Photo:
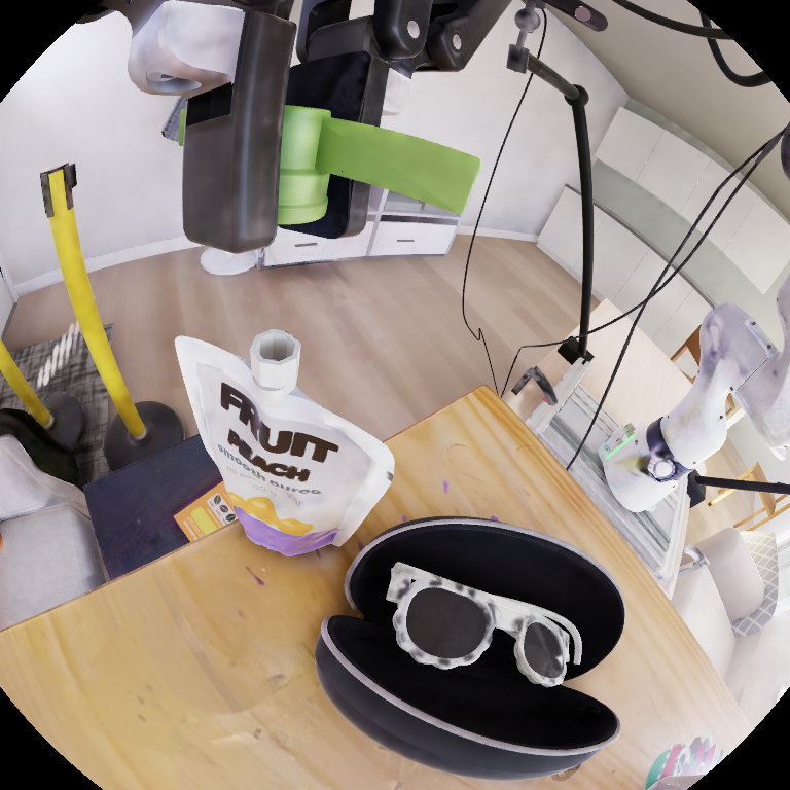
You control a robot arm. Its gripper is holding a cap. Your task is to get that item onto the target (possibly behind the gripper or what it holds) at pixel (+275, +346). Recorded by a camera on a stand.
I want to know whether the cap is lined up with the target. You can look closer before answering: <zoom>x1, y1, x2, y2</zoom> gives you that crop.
<zoom>0, 40, 410, 450</zoom>
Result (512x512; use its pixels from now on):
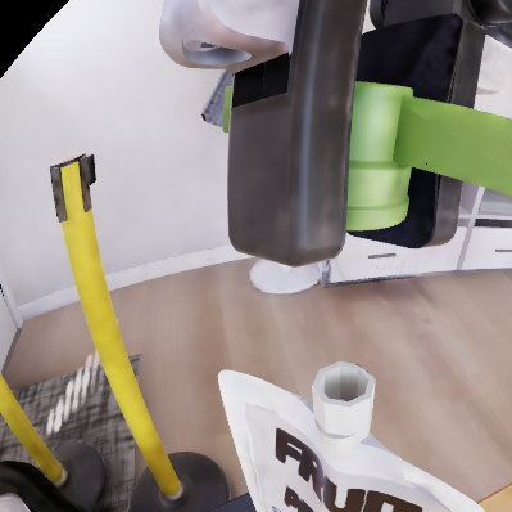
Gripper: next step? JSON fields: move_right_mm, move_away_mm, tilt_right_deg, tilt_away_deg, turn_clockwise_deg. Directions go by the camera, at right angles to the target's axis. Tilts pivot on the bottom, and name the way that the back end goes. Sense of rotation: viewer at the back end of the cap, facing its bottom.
{"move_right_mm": 1.7, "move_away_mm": -3.0, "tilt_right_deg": 1, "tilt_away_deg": -4, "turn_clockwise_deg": 0}
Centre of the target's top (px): (344, 382)
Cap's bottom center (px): (346, 212)
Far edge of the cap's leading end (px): (349, 196)
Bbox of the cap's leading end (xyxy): [286, 196, 406, 232]
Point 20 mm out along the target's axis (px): (349, 295)
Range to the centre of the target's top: 8.3 cm
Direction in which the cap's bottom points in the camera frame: [-0.25, 0.66, 0.71]
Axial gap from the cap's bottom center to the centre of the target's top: 33.4 mm
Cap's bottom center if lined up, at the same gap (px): (357, 220)
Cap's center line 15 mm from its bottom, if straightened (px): (361, 116)
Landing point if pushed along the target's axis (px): (335, 372)
